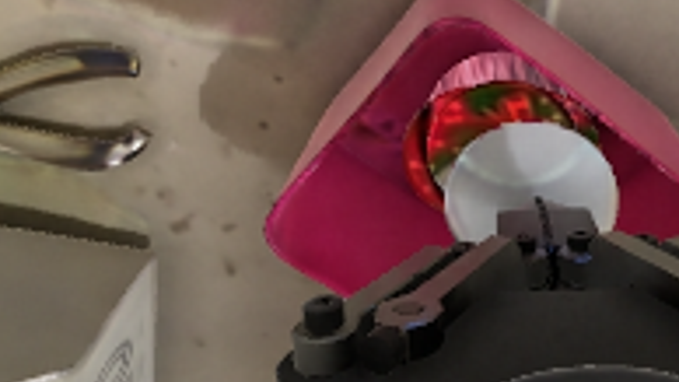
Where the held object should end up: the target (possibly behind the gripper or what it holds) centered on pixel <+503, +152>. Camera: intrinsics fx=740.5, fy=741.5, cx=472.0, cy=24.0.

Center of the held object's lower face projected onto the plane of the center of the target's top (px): (523, 148)

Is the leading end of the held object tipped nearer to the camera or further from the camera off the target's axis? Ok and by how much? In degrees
7.9° further

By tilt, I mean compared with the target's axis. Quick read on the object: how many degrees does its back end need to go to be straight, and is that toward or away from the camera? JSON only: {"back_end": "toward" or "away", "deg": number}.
{"back_end": "away", "deg": 7.9}
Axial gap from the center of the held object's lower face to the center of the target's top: 30.0 mm
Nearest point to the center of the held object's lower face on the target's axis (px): (508, 205)
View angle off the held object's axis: 28.2°
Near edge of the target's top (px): (495, 83)
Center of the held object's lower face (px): (530, 200)
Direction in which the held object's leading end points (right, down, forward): [0.02, -0.25, 0.97]
